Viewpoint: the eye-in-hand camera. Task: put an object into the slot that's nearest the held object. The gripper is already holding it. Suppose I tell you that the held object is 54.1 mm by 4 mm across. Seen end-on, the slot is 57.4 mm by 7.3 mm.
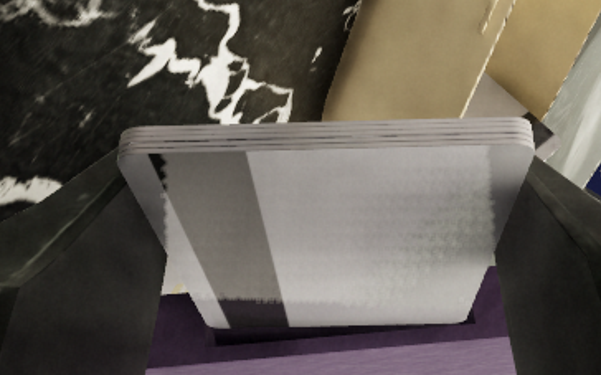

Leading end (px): [336, 316]
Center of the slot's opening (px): [339, 318]
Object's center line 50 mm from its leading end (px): [331, 233]
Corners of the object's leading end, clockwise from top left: [212, 309], [459, 304], [461, 323], [211, 328]
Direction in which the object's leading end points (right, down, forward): [0.03, 0.52, 0.85]
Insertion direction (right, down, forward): [0.03, 0.61, 0.79]
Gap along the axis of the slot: 1.5 mm
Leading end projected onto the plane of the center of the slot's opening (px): [336, 319]
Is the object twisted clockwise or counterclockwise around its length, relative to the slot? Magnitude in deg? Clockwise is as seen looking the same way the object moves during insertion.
Clockwise, 4°
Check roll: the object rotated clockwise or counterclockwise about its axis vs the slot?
Clockwise
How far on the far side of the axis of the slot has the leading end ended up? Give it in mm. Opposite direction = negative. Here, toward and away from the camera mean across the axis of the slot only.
-0.1
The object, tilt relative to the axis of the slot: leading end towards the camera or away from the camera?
Away
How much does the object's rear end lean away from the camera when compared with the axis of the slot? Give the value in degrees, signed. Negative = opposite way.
-6
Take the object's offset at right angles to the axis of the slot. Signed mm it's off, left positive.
0.6 mm
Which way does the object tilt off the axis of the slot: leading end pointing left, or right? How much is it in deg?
0°
